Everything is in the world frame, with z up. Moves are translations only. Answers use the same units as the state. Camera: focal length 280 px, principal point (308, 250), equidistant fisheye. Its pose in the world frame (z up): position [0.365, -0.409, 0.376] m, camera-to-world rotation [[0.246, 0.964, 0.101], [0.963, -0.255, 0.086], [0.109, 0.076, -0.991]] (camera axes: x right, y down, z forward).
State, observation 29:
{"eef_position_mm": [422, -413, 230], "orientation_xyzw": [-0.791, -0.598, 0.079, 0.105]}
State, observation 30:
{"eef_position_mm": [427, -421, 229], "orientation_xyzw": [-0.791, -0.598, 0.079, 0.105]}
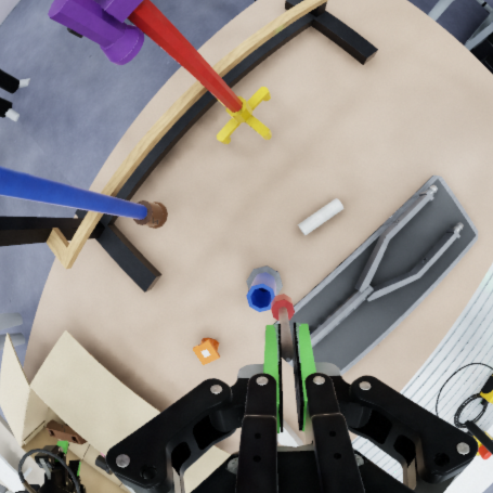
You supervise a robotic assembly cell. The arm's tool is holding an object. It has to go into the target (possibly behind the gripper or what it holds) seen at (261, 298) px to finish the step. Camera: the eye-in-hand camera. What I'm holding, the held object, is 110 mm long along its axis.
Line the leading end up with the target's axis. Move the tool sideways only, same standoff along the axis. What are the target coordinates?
[429, -444, 229]

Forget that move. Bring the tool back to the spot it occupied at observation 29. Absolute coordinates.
[422, -413, 230]

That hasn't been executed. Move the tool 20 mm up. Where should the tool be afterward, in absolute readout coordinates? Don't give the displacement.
[427, -421, 249]
